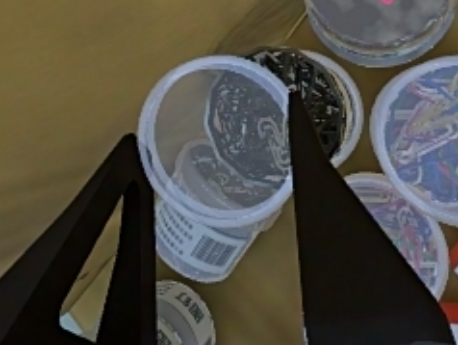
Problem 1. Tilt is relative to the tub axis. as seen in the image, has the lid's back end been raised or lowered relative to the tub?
it's been lowered.
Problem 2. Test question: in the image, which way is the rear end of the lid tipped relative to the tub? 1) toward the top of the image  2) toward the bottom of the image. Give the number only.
2
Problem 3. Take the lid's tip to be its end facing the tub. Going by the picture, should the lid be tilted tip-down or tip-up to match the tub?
tip-down
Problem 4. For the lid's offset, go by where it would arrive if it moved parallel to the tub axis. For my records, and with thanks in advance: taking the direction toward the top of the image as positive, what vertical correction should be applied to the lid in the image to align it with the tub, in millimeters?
+4.0 mm
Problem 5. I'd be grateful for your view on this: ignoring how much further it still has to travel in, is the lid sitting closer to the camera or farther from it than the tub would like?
farther
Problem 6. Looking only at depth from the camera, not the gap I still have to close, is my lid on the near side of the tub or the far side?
It's on the far side.
